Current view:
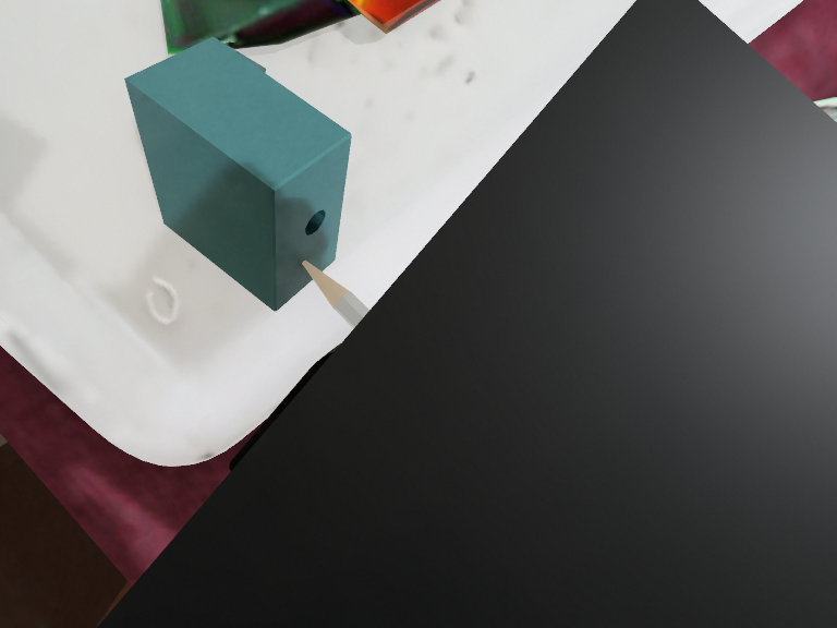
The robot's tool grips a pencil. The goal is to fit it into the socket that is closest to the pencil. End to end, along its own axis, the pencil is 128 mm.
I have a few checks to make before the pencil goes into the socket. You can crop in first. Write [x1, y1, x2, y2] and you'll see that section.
[240, 140, 420, 320]
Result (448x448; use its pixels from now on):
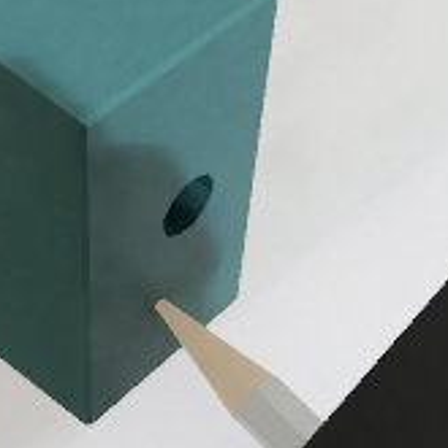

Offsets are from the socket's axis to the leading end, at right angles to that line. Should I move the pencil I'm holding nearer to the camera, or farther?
I should move it nearer.

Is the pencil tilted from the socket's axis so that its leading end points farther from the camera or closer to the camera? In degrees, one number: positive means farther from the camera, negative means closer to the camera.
0

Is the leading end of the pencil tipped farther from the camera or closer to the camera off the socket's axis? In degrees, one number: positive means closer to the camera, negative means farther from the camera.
0

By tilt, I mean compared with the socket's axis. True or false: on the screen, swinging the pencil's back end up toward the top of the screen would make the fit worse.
False

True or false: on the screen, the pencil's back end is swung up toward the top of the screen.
False
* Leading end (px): [160, 303]
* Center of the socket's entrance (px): [188, 205]
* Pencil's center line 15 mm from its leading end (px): [263, 406]
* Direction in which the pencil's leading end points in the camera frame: [-0.71, -0.68, 0.17]
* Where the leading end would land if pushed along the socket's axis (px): [158, 302]
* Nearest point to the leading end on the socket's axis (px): [190, 206]
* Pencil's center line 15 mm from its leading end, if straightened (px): [276, 391]
